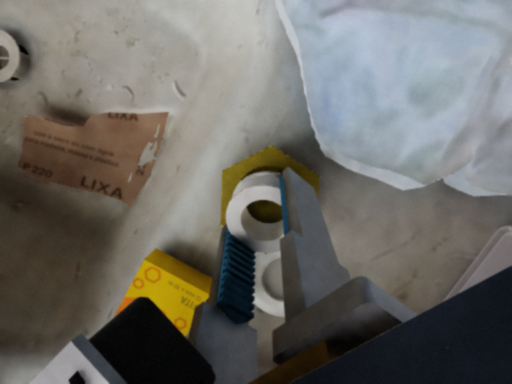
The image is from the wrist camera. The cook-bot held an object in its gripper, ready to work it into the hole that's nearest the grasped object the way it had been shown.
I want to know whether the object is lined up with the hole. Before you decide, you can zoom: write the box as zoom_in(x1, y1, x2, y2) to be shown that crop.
zoom_in(190, 140, 320, 270)
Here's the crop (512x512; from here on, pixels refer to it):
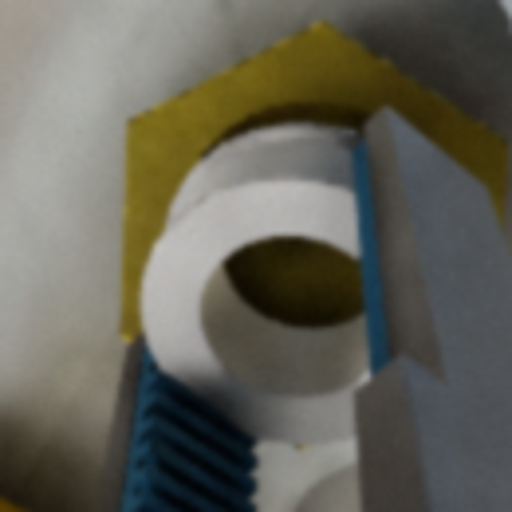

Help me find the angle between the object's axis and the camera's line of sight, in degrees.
30 deg

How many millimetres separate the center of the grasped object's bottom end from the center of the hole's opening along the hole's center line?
Unclear from nearly end-on: roughly 0 to 13 mm. A side view would help.

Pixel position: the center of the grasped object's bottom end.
(306, 254)

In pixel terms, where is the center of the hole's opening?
(311, 240)

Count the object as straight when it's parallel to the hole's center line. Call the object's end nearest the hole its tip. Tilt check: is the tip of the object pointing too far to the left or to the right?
right

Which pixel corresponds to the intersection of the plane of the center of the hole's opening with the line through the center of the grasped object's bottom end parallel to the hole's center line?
(307, 242)

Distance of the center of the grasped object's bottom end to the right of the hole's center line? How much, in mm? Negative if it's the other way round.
-0.6

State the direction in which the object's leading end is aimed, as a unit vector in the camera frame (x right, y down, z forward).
[0.13, -0.45, 0.88]

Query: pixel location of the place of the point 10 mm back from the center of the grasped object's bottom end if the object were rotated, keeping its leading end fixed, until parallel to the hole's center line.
(306, 269)

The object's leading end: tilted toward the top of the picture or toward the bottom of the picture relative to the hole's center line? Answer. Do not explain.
Up
